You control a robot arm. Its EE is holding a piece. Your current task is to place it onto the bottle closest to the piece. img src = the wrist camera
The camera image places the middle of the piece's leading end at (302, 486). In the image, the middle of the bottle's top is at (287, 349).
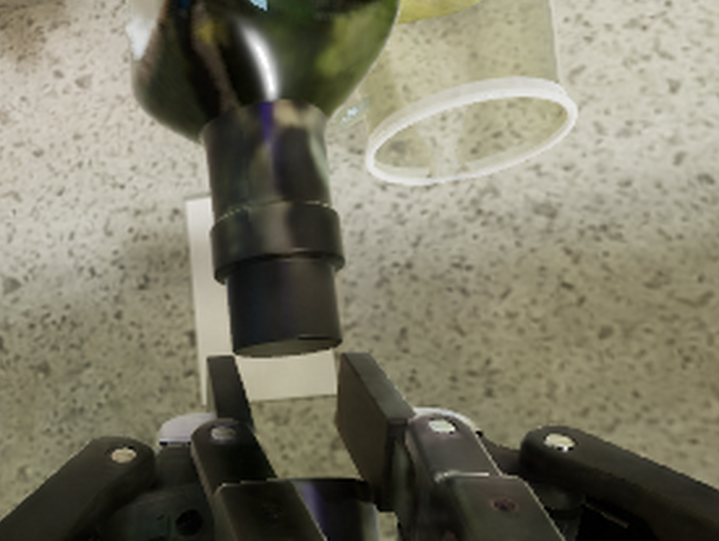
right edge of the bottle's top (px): (344, 343)
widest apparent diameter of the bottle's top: 112 px
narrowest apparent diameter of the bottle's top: 17 px
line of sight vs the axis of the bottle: 81.1°

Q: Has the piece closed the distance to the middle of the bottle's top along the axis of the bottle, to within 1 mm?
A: no
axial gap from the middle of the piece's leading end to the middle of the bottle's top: 30 mm
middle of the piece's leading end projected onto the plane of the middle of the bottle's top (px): (288, 354)

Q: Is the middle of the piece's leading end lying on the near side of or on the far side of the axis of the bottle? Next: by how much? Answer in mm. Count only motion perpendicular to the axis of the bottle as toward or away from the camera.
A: Hard to tell from this view: probably between 0 mm and 16 mm to the far side. A closer look or another angle would help.

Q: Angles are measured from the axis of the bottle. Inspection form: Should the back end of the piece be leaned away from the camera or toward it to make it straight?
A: The back end should be leaned 9.6° away from the camera.

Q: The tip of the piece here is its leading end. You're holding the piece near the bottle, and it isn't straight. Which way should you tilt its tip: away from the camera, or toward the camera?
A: toward
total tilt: 9.7°
